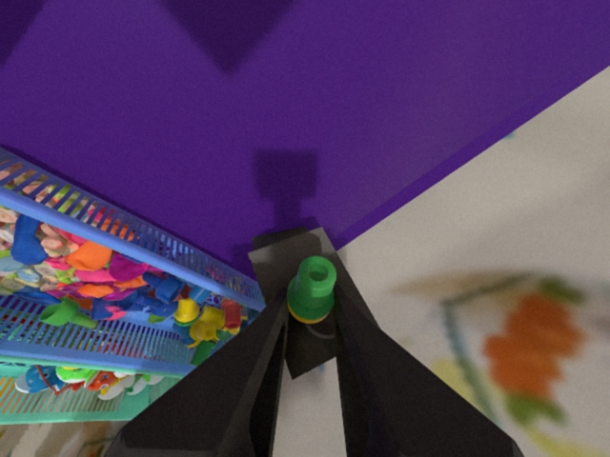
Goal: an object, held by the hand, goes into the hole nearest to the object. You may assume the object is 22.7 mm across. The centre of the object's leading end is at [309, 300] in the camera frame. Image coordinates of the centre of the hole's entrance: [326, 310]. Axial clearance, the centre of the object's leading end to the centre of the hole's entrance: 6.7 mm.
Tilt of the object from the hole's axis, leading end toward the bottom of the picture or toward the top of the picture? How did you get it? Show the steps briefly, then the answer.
Leading end at [309, 300]
30 mm back along its center line: [317, 273]
If it were straight, that would be at [314, 279]
The difference has a component of 6.6 px toward the top of the picture
At about 2.41 px/mm, that's 6.6 / 2.41 = 2.7 mm
Its rear end leans asin(2.7 / 30) = 5° that way, so its leading end points toward the bottom of the picture
Answer: Down

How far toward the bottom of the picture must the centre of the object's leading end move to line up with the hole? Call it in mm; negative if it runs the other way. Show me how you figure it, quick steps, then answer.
Leading end at [309, 300], hole at [326, 310]
Gap along the axis ≈ 6.7 mm
Pushed straight in, it lands at [308, 304]
Its miss has a component of 6.2 px toward the top of the picture
Scale that way ≈ 1.96 px/mm
Offset = 6.2 / 1.96 = 3.2 mm
Answer: 3.2

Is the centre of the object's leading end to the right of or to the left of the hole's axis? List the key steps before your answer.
Leading end at [309, 300], hole at [326, 310]
Gap along the axis ≈ 6.7 mm
Pushed straight in, it lands at [308, 304]
Its miss has a component of 17.9 px to the left
Scale that way ≈ 1.9 px/mm
Offset = 17.9 / 1.9 = 9.4 mm
Answer: Left
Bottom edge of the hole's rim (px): [327, 335]
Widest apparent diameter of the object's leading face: 45 px
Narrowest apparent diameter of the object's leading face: 43 px
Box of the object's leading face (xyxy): [287, 280, 331, 323]
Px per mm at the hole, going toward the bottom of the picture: 2.0
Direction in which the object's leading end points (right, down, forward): [-0.09, 0.61, 0.78]
